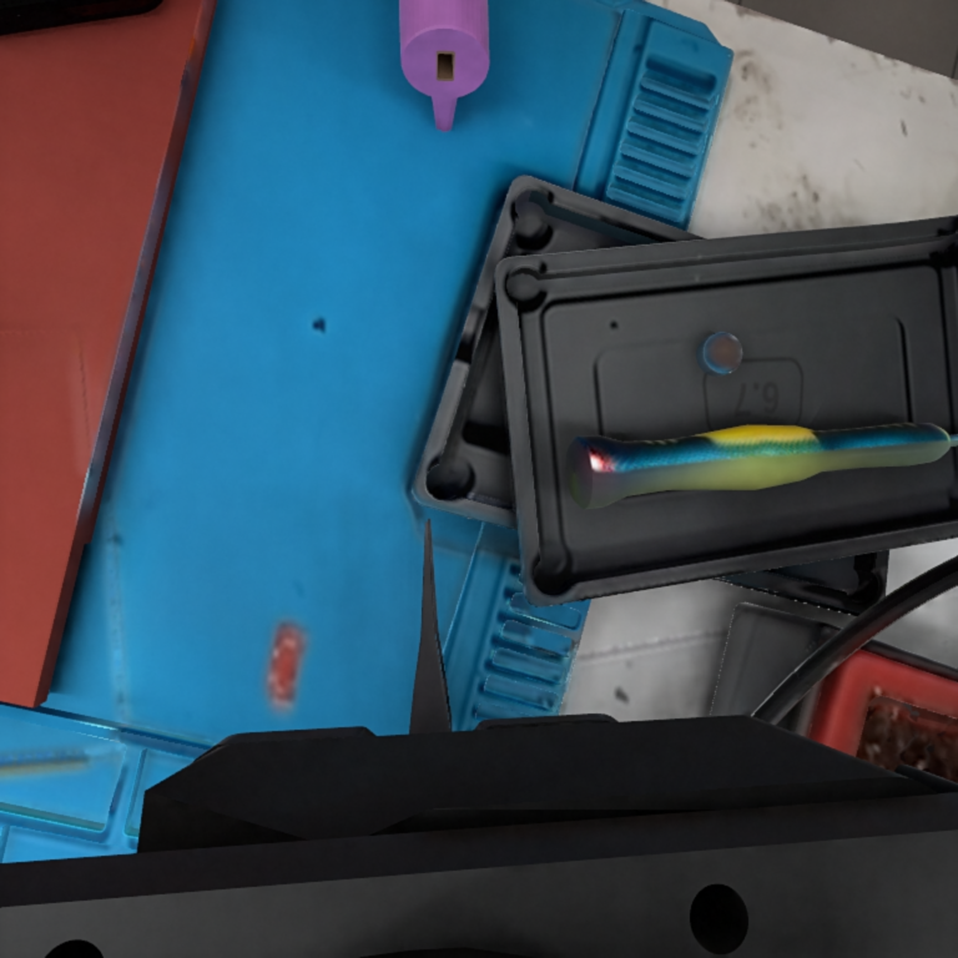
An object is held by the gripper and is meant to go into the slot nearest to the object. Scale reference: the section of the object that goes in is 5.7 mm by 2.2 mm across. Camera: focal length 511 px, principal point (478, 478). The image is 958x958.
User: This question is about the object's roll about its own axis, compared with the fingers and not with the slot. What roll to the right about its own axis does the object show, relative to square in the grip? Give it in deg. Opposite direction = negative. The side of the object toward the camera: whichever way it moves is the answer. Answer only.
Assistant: -6
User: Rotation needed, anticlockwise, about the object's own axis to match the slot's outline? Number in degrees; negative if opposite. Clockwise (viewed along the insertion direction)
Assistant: -6
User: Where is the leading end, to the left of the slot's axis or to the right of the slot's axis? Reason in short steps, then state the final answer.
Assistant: Leading end at (427, 520), slot at (445, 66)
Gap along the axis ≈ 102.0 mm
Pushed straight in, it lands at (414, 71)
Its miss has a component of 30.7 px to the left
Scale that way ≈ 4.45 px/mm
Offset = 30.7 / 4.45 = 6.9 mm
Answer: Left
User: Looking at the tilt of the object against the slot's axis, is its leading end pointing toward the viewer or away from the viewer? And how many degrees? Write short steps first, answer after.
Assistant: If it were straight, the object would be seen about 95° from end-on
It's seen about 99° from end-on
Its tail end leans 99 - 95 = 4° away from the viewer, so its leading end points toward the viewer
Answer: 4 degrees toward
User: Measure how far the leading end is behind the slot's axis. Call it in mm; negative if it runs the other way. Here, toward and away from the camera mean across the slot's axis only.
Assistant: 1.6
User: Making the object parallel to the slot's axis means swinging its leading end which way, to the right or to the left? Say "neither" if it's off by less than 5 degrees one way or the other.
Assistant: neither
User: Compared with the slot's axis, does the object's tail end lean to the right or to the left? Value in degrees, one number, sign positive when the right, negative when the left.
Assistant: 0
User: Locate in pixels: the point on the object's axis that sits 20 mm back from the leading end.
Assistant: (429, 606)
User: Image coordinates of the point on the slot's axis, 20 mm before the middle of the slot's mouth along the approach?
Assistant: (448, 155)
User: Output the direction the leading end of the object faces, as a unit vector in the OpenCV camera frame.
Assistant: [-0.02, -1.00, -0.07]
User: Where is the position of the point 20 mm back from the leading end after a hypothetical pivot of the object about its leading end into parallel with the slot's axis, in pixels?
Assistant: (430, 608)
